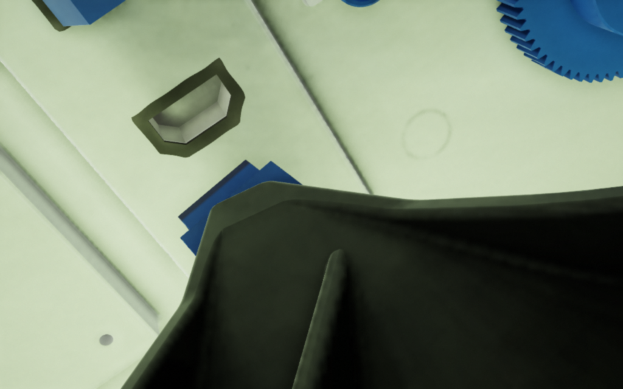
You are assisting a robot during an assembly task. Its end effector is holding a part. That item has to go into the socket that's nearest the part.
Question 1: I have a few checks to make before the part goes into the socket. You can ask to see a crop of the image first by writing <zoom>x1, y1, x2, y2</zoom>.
<zoom>80, 10, 350, 280</zoom>
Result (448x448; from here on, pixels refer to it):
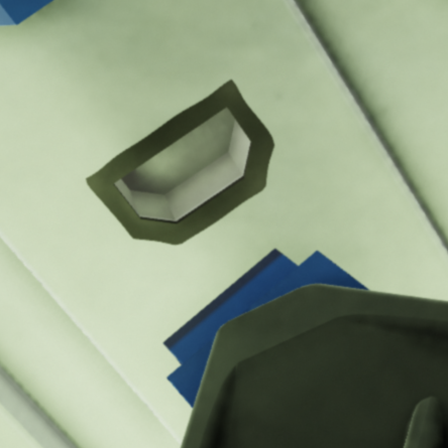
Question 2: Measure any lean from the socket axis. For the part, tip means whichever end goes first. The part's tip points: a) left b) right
a
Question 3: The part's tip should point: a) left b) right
b
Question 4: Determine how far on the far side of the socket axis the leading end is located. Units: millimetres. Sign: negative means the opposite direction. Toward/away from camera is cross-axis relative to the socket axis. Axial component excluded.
6
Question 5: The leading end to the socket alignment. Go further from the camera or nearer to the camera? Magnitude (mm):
6 mm nearer
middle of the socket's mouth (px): (190, 173)
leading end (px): (238, 318)
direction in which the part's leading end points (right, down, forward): [-0.46, -0.34, 0.82]
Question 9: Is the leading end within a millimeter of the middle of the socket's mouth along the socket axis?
no
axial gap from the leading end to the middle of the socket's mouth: 32 mm
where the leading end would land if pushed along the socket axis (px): (192, 219)
